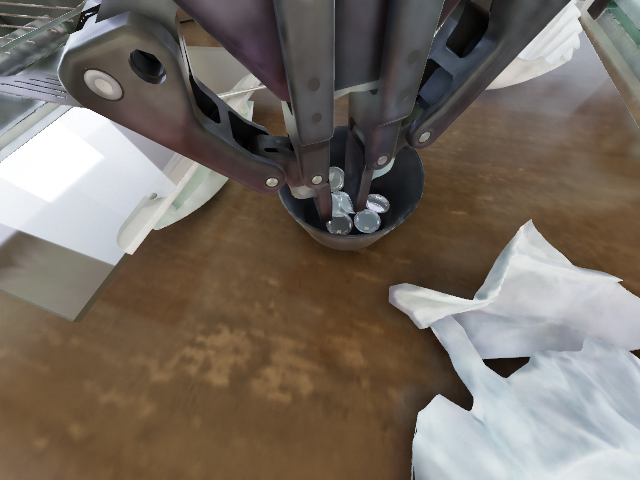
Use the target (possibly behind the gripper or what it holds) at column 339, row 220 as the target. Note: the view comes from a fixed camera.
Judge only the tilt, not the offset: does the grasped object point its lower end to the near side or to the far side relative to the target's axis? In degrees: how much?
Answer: Near side, 4°
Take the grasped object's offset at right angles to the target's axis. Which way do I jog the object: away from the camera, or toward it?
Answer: toward
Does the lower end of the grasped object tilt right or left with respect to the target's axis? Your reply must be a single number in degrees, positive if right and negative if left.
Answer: 3
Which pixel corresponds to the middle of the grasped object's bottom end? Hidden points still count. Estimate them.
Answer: (338, 207)
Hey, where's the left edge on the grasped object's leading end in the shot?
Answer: (325, 207)
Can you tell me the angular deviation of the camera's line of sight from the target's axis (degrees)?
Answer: 31°
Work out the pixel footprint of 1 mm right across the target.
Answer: 1.4
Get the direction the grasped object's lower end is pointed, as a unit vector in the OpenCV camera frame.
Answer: [0.10, 0.50, 0.86]
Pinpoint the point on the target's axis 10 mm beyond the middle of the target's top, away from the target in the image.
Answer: (340, 212)
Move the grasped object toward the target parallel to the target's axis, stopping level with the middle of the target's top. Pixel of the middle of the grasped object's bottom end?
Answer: (338, 217)
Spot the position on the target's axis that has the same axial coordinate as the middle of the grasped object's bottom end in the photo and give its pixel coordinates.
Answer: (340, 210)
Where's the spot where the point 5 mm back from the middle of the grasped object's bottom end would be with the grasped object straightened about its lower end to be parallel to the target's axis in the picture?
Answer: (339, 203)
